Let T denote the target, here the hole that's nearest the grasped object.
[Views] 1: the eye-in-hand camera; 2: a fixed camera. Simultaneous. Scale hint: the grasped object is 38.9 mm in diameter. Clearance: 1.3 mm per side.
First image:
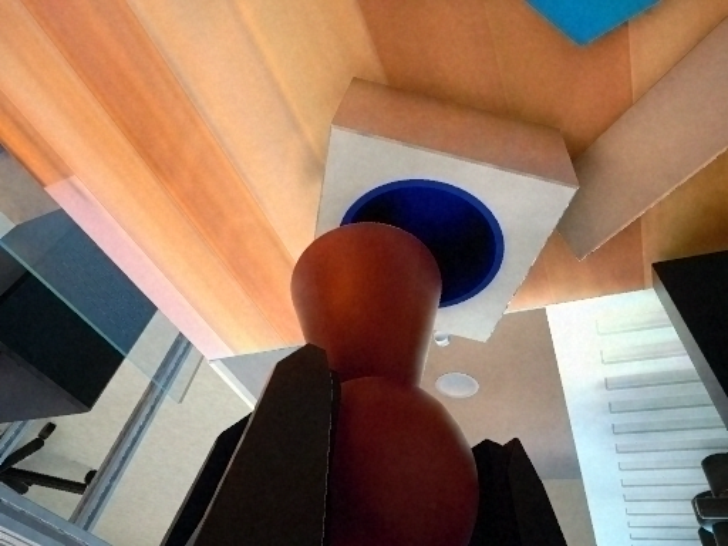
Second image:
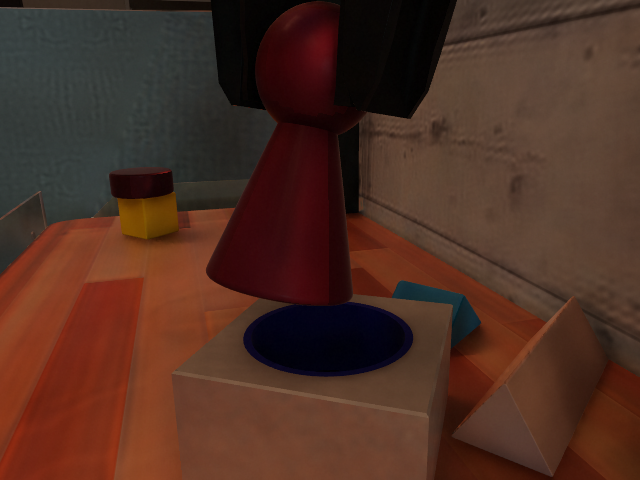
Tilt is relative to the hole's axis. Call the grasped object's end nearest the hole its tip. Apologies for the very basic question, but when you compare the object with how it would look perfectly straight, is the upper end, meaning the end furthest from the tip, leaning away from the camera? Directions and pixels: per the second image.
Yes
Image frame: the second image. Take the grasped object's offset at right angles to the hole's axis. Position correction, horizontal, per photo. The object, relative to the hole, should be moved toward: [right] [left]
Right
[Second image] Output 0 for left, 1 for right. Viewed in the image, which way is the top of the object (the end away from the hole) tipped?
1
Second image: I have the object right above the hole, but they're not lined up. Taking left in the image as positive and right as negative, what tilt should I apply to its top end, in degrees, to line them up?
12°
